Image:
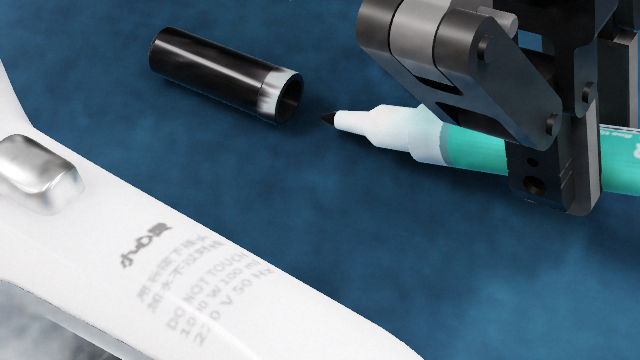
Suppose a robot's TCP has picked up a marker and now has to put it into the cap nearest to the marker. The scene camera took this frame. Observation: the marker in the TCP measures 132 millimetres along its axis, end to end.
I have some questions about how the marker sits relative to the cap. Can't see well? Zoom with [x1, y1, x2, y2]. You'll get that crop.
[230, 10, 420, 200]
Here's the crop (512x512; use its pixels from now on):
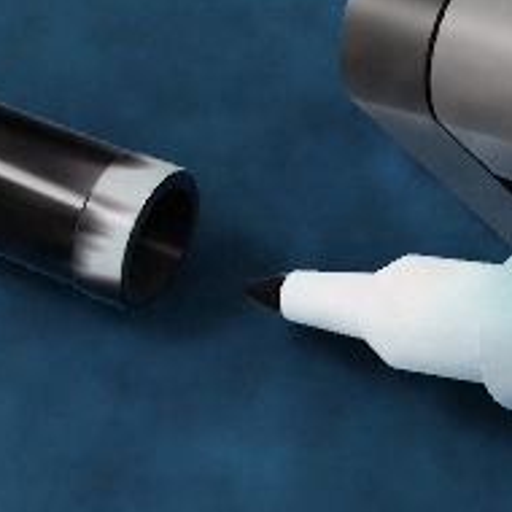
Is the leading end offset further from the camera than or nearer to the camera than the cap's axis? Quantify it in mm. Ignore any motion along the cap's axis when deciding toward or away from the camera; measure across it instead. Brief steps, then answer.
Leading end at (249, 289), cap at (160, 242)
Gap along the axis ≈ 10.5 mm
Pushed straight in, it lands at (163, 255)
Its miss has a component of 7.3 px further from the camera
Scale that way ≈ 3.86 px/mm
Offset = 7.3 / 3.86 = 1.9 mm
So: 1.9 mm further
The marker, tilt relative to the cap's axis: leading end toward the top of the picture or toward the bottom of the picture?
down
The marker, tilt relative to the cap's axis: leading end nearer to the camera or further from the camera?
further
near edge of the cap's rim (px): (138, 232)
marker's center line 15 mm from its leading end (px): (366, 306)
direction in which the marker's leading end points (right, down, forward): [-0.80, -0.14, 0.59]
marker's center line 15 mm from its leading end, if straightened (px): (374, 339)
